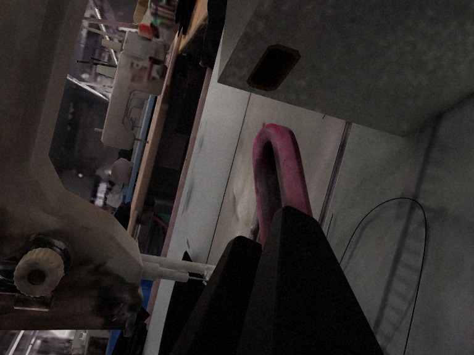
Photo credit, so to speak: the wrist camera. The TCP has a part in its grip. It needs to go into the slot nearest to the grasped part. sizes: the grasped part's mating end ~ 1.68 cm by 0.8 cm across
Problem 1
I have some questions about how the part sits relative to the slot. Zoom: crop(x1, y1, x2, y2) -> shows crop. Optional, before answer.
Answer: crop(130, 0, 380, 250)
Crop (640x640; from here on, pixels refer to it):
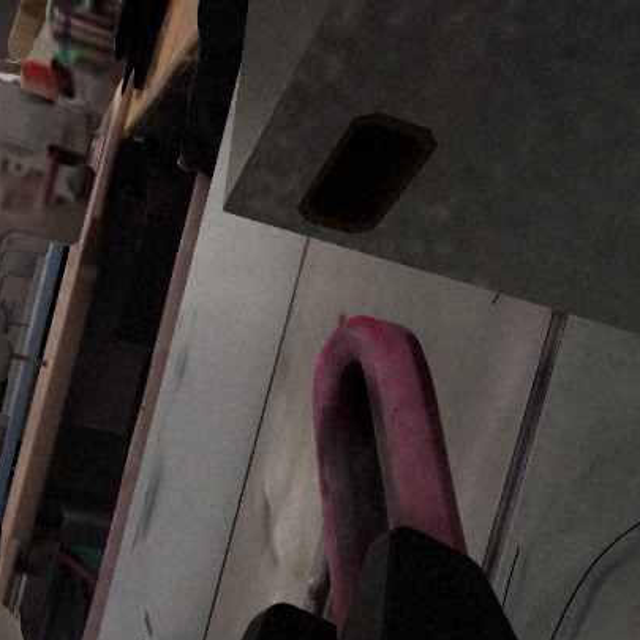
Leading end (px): [358, 327]
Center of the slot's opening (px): [364, 178]
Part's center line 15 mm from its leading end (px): [377, 439]
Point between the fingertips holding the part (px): [362, 594]
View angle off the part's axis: 58°
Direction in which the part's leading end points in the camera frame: [-0.11, -0.90, 0.43]
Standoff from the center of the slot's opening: 16.0 mm
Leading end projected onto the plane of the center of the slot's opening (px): [364, 219]

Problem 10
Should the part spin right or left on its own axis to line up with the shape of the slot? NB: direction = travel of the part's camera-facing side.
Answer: Left

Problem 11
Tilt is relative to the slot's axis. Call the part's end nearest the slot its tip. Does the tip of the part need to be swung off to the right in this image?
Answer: Yes.

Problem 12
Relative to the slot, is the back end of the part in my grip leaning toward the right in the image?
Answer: Yes

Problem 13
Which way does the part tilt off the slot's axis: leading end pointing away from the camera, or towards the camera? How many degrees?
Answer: 0°

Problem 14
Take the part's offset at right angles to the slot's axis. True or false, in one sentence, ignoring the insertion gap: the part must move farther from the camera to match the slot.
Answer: False, it must not move farther from the camera.

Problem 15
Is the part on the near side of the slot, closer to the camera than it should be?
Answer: No
